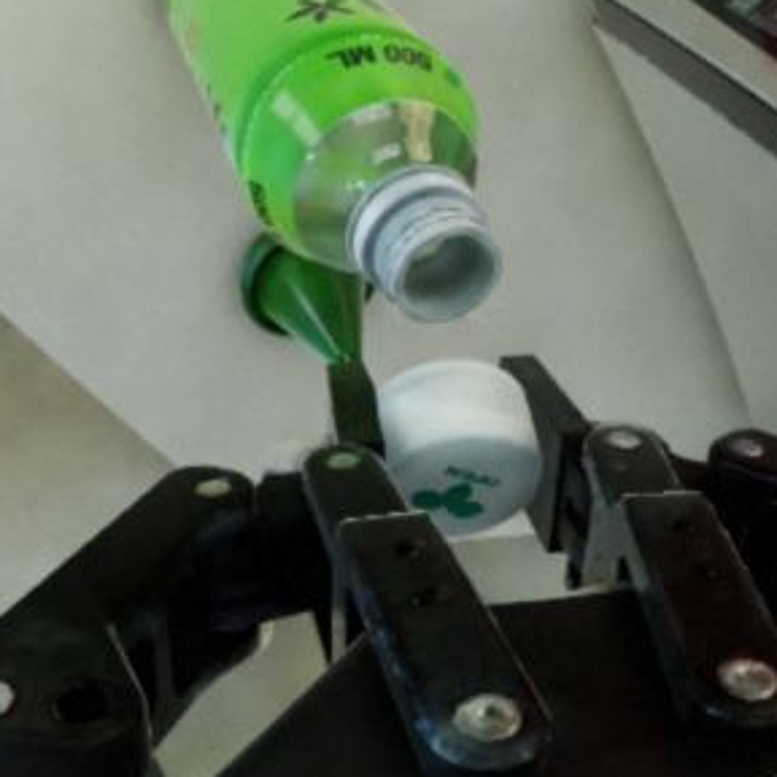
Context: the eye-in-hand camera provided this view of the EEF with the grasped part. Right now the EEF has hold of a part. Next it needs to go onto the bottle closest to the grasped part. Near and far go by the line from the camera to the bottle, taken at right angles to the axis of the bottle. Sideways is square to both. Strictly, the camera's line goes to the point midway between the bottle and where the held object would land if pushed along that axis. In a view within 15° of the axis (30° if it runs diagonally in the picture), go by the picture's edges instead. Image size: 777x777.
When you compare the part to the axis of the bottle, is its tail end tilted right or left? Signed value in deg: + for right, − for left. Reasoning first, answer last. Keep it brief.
Leading end at (444, 415)
10 mm back along its center line: (452, 458)
If it were straight, that would be at (465, 454)
The difference has a component of 12.7 px left
At about 5.85 px/mm, that's 12.7 / 5.85 = 2.2 mm
Its tail end leans asin(2.2 / 10) = 13° that way, so its leading end points right
So: -13
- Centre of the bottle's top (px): (449, 277)
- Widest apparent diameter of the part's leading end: 166 px
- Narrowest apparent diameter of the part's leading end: 109 px
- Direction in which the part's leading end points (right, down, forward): [0.01, -0.64, 0.76]
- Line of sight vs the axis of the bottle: 44 degrees
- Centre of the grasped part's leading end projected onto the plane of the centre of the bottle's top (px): (377, 293)
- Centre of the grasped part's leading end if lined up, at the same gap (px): (524, 394)
